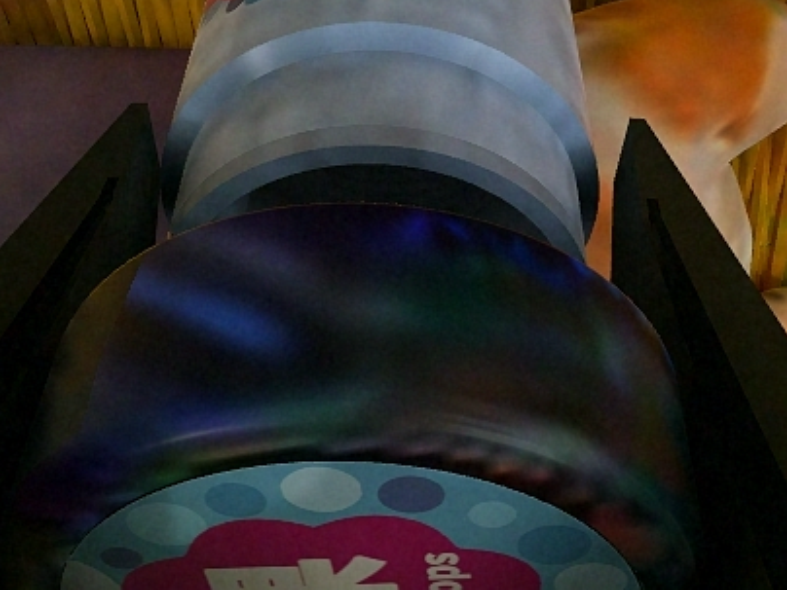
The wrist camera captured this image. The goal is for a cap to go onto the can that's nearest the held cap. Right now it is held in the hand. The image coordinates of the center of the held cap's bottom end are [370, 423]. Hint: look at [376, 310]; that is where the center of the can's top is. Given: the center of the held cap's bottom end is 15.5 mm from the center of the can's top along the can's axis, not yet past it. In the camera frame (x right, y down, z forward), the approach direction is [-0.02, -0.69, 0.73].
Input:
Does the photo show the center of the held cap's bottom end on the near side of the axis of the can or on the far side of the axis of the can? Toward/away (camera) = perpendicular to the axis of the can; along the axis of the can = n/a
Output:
near side

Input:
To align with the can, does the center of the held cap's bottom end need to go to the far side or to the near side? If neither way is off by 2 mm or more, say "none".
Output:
far side

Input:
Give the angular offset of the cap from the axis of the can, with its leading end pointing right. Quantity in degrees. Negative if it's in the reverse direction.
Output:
0.9

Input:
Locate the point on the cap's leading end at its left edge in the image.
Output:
[58, 407]

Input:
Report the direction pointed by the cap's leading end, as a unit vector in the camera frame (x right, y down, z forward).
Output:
[0.00, -0.68, 0.73]

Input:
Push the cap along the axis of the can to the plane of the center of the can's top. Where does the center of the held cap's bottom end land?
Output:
[377, 283]

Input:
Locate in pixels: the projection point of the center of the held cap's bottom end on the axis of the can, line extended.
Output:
[369, 450]
